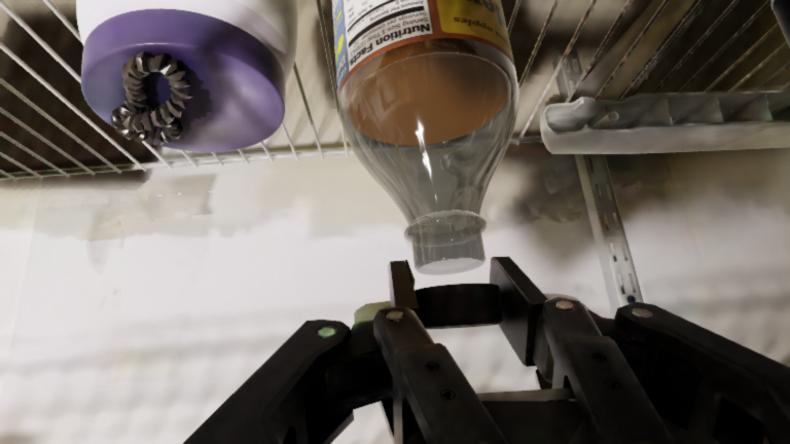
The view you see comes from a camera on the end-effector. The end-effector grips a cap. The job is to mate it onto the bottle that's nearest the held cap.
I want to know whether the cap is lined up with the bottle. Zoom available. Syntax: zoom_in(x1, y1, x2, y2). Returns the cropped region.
zoom_in(370, 240, 530, 400)
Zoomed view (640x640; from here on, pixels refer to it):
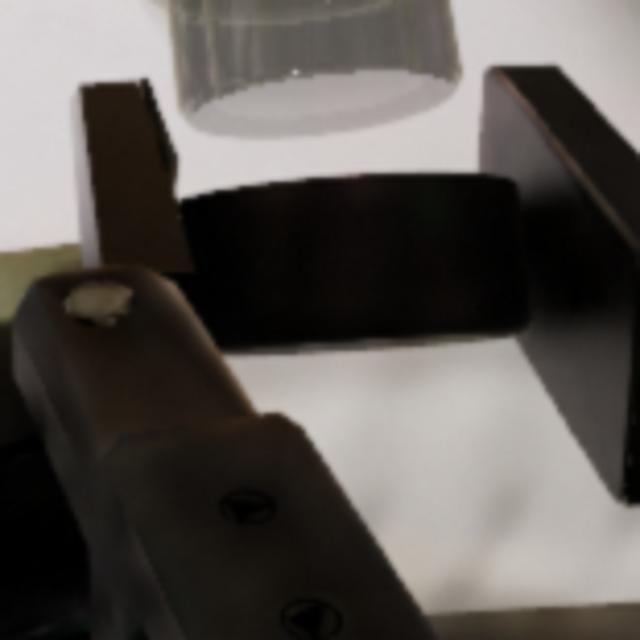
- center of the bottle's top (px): (319, 109)
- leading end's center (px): (340, 195)
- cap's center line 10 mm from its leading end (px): (351, 313)
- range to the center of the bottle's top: 16.1 cm
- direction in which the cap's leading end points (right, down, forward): [-0.06, -0.96, 0.26]
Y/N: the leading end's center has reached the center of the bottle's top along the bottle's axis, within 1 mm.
no
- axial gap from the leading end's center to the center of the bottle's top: 7.0 mm
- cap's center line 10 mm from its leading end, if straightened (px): (355, 312)
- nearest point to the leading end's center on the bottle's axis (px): (329, 189)
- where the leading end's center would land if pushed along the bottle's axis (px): (330, 117)
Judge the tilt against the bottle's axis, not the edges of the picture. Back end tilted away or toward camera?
away
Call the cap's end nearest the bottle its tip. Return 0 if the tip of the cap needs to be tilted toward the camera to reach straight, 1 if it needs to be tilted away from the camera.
1
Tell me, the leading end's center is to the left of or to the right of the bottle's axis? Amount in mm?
0.9 mm right
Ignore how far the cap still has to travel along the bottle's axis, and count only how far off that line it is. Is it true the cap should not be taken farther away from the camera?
Yes
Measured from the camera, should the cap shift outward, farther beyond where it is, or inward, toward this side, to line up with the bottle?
Inward
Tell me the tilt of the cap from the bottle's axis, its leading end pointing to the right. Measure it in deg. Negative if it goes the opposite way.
2
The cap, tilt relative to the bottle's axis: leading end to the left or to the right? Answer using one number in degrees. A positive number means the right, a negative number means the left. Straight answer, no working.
2
